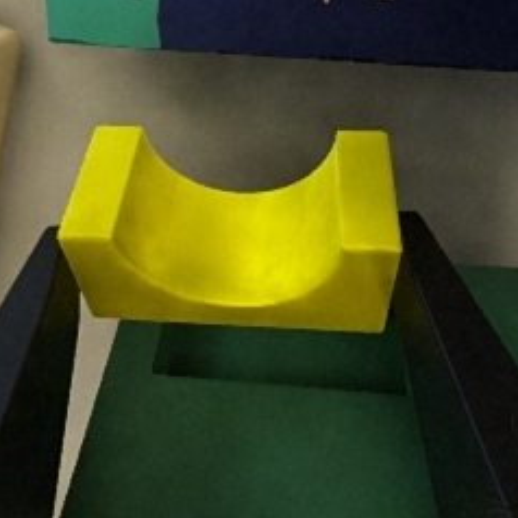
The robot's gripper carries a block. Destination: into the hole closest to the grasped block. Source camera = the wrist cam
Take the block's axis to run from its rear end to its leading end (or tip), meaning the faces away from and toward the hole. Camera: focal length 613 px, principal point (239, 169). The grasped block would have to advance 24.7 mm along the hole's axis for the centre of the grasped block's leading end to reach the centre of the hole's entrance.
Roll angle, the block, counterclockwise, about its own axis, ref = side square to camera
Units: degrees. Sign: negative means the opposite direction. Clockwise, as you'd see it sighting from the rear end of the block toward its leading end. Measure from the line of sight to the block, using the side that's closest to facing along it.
-9
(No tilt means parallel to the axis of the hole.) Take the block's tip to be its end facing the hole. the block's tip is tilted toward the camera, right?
no
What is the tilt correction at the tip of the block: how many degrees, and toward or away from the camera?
4° toward the camera
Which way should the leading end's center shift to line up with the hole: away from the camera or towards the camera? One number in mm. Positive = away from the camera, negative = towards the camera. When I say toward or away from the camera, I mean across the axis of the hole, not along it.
0.7
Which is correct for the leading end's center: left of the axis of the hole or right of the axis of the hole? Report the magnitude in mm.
left, 9.9 mm
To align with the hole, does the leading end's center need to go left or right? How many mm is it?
right, 9.9 mm
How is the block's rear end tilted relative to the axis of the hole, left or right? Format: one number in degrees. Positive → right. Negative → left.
0
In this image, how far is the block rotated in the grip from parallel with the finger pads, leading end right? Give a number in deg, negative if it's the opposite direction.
0
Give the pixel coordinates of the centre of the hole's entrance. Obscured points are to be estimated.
(285, 325)
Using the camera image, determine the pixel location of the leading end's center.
(240, 266)
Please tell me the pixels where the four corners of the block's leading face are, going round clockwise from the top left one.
(121, 210), (374, 218), (383, 335), (90, 320)
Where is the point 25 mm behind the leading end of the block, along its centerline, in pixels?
(233, 191)
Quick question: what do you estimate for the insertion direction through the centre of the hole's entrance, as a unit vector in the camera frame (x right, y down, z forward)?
[0.06, 0.74, 0.67]
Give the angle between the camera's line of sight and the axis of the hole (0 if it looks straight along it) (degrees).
33°
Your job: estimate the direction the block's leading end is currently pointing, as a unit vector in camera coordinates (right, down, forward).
[0.05, 0.69, 0.72]
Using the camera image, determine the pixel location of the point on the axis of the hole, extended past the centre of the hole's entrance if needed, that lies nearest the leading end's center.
(284, 262)
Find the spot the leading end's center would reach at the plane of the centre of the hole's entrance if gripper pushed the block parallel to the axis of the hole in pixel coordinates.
(245, 329)
